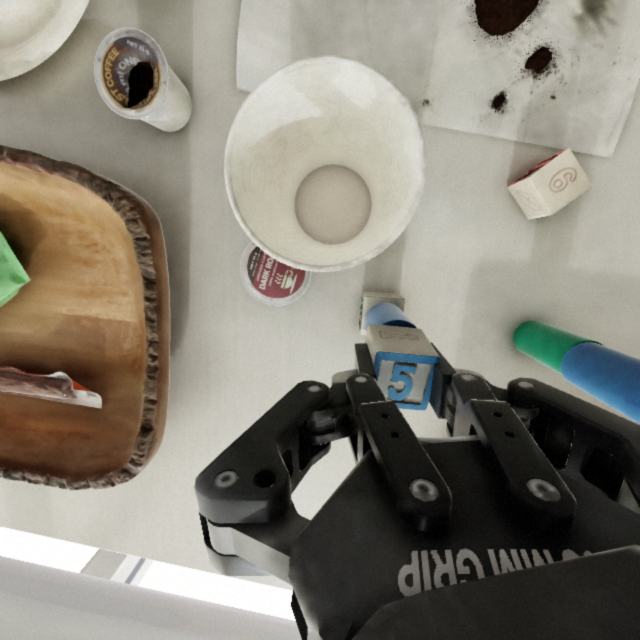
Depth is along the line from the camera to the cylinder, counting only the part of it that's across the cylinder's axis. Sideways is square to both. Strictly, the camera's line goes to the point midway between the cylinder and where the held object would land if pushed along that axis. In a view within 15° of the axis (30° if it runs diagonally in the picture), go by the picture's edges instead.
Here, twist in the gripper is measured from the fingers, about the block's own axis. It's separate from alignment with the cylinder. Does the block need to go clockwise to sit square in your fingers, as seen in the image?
No
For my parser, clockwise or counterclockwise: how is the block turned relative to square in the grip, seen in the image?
clockwise
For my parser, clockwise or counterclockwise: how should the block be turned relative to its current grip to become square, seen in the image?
counterclockwise
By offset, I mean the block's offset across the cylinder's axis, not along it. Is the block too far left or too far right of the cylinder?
left
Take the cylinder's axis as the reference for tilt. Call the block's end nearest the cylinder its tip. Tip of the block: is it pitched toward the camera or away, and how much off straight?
Toward, 10.8°
